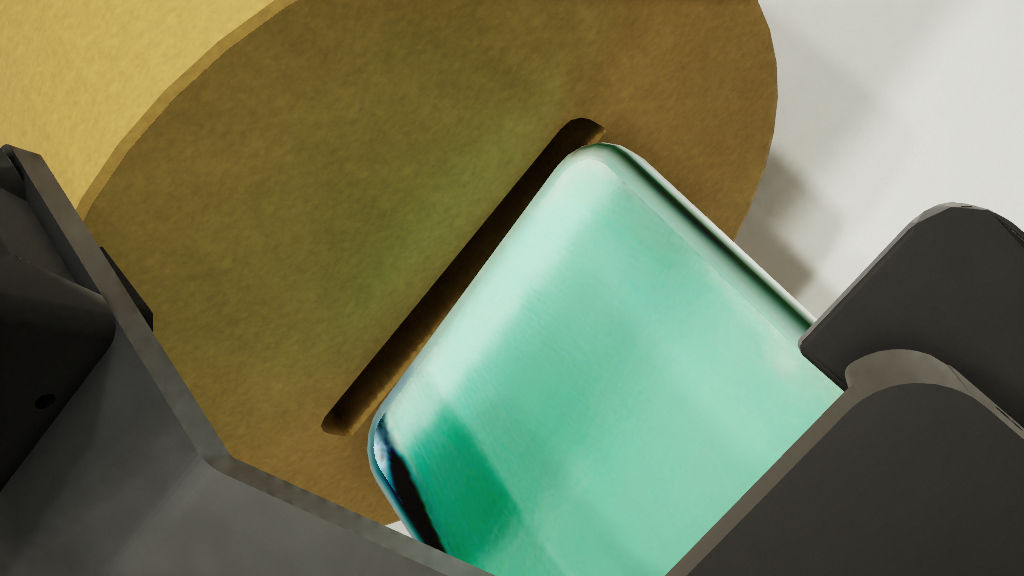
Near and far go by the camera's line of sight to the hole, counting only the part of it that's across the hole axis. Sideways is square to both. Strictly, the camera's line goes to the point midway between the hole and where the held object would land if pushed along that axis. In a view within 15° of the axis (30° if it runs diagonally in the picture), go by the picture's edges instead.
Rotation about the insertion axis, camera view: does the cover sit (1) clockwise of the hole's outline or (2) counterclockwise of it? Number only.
2
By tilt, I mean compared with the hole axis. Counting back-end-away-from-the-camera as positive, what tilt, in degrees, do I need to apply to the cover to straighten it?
2.1 degrees
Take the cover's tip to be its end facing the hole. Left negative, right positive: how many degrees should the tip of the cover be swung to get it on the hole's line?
2.2°
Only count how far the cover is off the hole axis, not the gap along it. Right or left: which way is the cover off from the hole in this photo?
It's off to the right.
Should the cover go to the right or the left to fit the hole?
It should go to the left.
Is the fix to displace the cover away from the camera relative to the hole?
Yes
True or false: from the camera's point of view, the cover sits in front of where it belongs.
True
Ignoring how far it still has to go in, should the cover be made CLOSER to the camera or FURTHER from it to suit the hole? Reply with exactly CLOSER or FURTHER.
FURTHER
